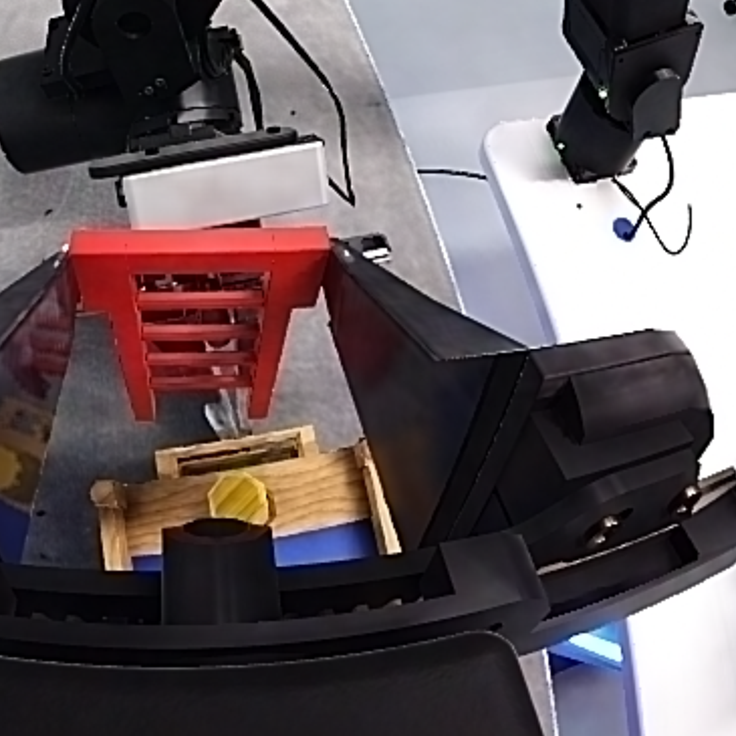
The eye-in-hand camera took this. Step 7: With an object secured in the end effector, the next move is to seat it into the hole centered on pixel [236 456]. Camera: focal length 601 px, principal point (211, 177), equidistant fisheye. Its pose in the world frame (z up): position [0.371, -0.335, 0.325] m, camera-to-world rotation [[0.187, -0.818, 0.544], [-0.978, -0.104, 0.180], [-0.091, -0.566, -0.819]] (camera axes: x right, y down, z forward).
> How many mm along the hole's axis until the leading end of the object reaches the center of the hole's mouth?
Can't tell exactly from nearly end-on: probably 5 to 30 mm. A look from the side would settle it.
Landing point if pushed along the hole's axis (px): (206, 426)

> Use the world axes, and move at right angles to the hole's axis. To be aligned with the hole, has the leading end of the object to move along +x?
No

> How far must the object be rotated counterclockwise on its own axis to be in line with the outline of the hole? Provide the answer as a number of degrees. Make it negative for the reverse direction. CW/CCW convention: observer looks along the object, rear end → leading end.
6

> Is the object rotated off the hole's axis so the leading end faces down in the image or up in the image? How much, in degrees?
Down, 10°

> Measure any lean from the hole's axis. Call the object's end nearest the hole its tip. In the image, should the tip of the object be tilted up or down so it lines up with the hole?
up

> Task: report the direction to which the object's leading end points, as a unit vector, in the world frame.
[-0.20, 0.07, -0.98]

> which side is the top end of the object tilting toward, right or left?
right

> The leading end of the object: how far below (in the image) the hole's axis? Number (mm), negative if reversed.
-12

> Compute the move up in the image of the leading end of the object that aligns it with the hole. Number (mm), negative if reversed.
-12

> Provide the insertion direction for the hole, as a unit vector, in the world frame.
[0.00, 0.00, -1.00]

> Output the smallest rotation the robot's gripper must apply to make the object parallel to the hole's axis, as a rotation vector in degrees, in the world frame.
[-4, -11, 0]
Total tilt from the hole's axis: 12°
